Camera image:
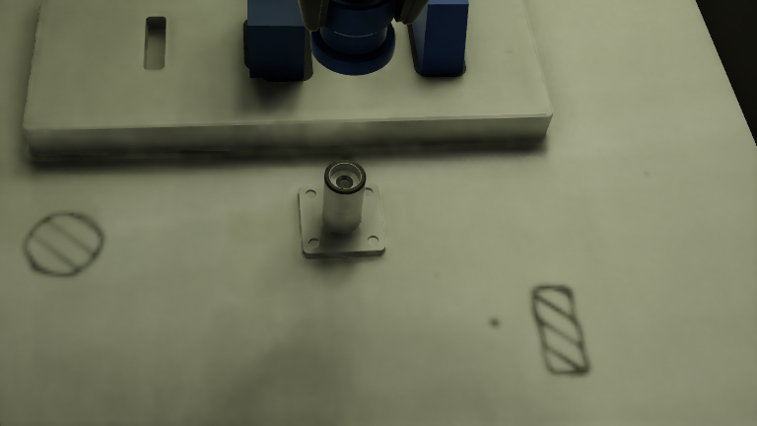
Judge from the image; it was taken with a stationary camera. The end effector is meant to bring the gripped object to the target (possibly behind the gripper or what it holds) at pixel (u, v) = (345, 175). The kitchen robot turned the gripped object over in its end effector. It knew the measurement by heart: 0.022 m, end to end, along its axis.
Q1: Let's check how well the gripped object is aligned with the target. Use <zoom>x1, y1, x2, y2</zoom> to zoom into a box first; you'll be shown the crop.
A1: <zoom>220, 0, 520, 300</zoom>
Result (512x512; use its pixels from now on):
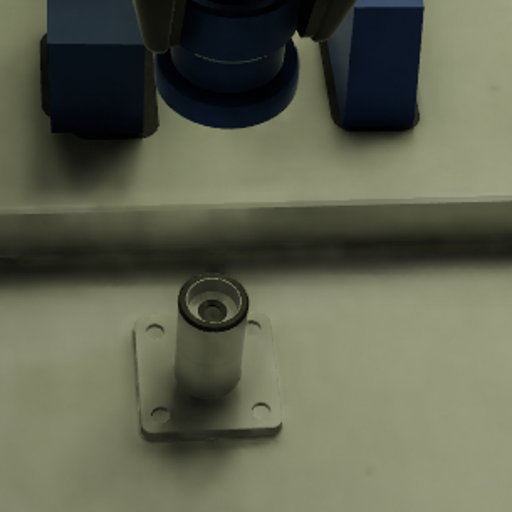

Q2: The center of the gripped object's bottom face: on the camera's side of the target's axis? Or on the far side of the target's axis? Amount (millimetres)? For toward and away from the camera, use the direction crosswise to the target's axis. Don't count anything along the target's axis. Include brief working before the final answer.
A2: Lower end at [226, 79], target at [213, 300]
Gap along the axis ≈ 31.4 mm
Pushed straight on, it lands at [210, 267]
Its miss has a component of 32.8 px away from the camera
Scale that way ≈ 6.83 px/mm
Offset = 32.8 / 6.83 = 4.8 mm
Answer: Far side, 4.8 mm

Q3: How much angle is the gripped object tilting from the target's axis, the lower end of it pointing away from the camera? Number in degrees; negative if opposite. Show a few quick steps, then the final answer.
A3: Lower end at [226, 79]
10 mm back along its center line: [230, 5]
If it were straight, that would be at [232, 6]
The difference has a component of 0.6 px away from the camera
At about 7.31 px/mm, that's 0.6 / 7.31 = 0.1 mm
Its top leans asin(0.1 / 10) = 1° that way, so its lower end points towards the camera
Answer: -1

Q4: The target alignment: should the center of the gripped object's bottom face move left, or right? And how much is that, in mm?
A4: Right, 0.7 mm

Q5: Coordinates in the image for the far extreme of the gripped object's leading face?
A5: [230, 29]

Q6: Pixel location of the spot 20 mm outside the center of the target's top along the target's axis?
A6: [223, 189]

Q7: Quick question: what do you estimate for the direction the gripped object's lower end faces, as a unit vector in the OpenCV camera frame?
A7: [-0.07, 0.56, 0.83]

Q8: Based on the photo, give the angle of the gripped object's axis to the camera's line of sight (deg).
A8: 45 deg

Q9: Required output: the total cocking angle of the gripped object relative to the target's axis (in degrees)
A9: 1 deg
